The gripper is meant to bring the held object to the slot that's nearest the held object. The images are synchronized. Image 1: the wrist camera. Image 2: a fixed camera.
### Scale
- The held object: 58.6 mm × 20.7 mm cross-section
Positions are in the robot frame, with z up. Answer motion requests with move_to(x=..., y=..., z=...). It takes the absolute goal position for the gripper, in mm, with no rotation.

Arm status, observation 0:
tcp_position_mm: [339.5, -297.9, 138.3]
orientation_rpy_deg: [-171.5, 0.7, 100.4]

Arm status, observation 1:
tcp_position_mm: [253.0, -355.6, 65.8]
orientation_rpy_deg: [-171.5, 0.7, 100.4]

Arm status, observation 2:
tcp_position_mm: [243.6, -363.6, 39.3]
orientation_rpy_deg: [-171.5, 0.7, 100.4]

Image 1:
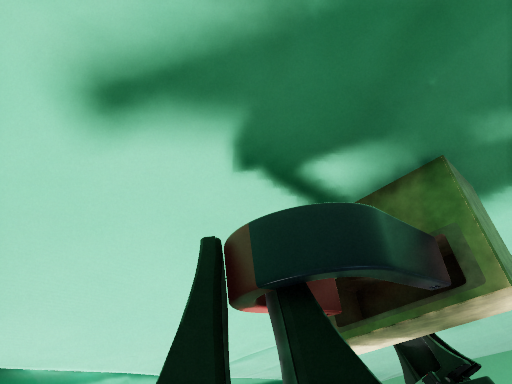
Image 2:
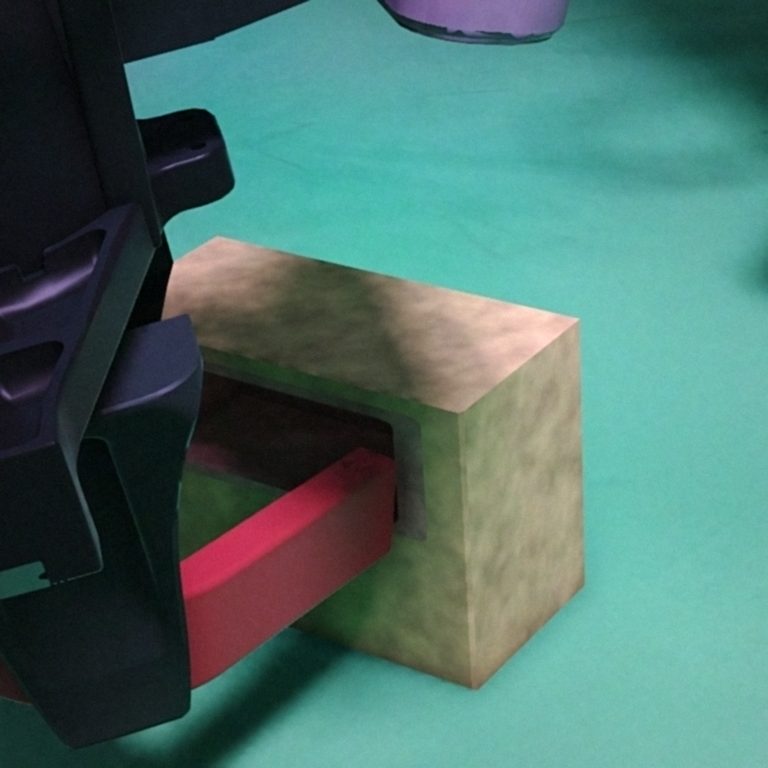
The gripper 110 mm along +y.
move_to(x=243.6, y=-253.6, z=39.3)

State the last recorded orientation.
[-171.5, 0.7, 100.4]

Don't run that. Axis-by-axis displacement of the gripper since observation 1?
[-9.4, -8.0, -26.5]
